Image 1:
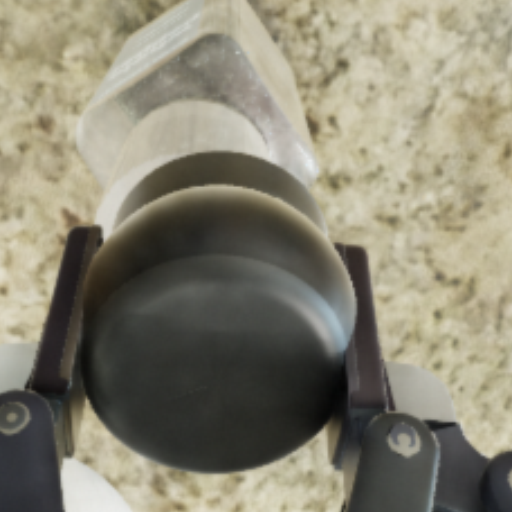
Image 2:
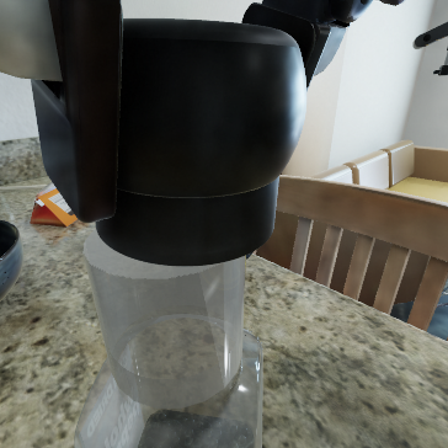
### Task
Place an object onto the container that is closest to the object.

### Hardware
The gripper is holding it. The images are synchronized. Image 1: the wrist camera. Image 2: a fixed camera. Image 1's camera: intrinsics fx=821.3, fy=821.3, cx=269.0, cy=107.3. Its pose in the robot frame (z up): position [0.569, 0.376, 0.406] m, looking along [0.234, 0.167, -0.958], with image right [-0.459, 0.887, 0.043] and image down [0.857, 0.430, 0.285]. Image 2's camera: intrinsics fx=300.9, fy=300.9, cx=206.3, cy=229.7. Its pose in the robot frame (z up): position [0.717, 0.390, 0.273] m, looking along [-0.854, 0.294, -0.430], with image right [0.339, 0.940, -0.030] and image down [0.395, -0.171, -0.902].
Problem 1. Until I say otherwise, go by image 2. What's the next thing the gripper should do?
Swing the object's back end 3.0° to the left and 4.1° away from the viewer, pivoting on its leading end. Move the object 5.9 mm to the left and 4.3 mm toward the viewer. Then slide it straight on.
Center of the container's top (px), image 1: (187, 241)
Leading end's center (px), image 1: (220, 248)
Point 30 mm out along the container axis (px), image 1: (179, 312)
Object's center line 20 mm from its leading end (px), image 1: (218, 302)
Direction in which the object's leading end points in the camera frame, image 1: [-0.04, -0.37, 0.93]
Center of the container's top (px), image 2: (166, 233)
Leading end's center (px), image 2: (186, 216)
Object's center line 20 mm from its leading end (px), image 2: (186, 143)
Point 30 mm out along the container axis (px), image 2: (154, 113)
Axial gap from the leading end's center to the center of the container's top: 2.8 mm
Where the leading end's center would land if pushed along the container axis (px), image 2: (187, 225)
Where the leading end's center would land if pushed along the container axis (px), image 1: (220, 243)

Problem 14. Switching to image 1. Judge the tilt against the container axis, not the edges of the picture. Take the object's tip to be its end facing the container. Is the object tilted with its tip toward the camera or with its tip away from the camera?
It's tilted 5.1° with its tip toward the camera.

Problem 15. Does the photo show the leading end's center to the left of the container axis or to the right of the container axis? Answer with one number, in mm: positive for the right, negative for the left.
+7.3
